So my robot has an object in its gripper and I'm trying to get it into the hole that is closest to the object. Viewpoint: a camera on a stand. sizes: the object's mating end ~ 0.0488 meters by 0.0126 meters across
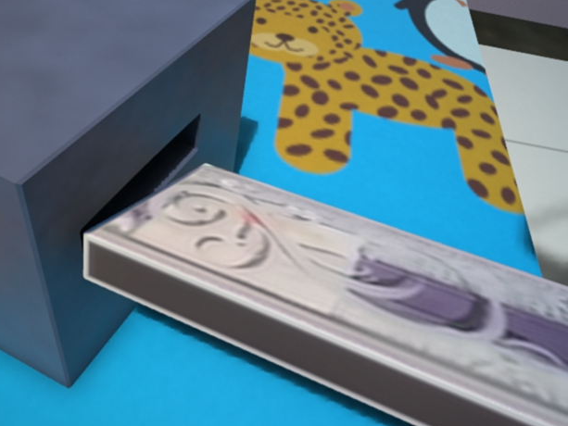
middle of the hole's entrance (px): [147, 184]
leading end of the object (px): [151, 212]
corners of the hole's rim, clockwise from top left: [79, 229], [200, 111], [198, 151], [85, 270]
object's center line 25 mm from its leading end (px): [242, 247]
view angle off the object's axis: 61.3 deg
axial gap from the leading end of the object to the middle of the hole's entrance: 6.1 mm
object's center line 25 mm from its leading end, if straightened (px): [242, 256]
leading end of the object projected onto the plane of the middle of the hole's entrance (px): [130, 202]

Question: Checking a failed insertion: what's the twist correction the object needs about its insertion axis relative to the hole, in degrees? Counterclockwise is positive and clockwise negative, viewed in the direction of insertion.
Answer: 17.7°

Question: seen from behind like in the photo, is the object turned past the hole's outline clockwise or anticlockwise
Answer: clockwise

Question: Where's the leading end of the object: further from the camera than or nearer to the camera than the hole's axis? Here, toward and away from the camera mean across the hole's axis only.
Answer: nearer

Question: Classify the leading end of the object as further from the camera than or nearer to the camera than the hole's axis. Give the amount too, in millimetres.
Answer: 4.6 mm nearer

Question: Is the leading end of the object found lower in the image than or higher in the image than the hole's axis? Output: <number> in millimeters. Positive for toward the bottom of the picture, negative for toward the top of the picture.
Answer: 6.0

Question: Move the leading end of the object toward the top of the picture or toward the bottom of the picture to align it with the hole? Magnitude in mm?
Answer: 6.0 mm up

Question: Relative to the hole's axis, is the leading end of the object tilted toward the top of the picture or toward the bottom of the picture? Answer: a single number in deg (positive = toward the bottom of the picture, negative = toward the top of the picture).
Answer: 4.2

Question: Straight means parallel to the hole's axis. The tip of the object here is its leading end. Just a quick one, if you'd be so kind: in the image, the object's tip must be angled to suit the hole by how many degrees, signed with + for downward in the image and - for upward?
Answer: -4.2°

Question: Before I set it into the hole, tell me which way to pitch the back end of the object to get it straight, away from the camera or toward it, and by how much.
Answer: Away from the camera by 6.3°
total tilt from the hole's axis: 7.6 deg
